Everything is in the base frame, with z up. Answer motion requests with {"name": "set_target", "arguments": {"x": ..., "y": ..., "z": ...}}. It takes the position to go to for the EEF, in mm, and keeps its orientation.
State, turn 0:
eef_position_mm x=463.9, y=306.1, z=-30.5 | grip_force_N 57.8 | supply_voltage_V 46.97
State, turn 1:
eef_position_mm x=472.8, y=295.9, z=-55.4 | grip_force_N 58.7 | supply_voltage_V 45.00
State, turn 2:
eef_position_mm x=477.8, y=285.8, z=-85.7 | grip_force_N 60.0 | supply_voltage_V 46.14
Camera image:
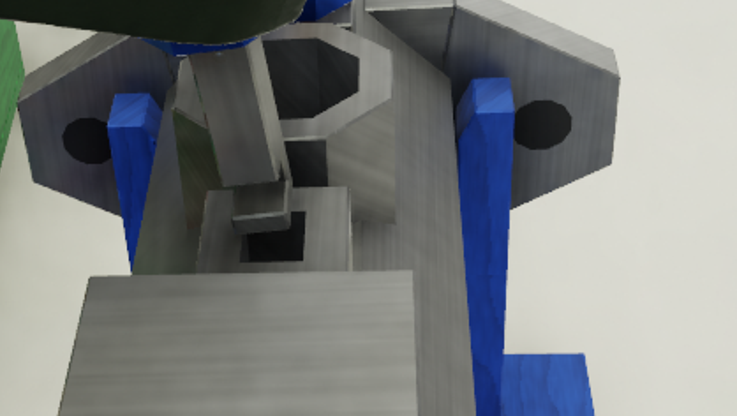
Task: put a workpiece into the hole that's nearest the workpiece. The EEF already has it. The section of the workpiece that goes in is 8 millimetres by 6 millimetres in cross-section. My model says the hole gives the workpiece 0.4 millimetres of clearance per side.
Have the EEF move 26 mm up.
{"name": "set_target", "arguments": {"x": 477.8, "y": 285.8, "z": -59.7}}
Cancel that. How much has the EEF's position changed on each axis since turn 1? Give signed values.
x=5.0, y=-10.1, z=-30.3
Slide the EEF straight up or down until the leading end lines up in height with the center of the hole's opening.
{"name": "set_target", "arguments": {"x": 477.8, "y": 285.8, "z": -87.0}}
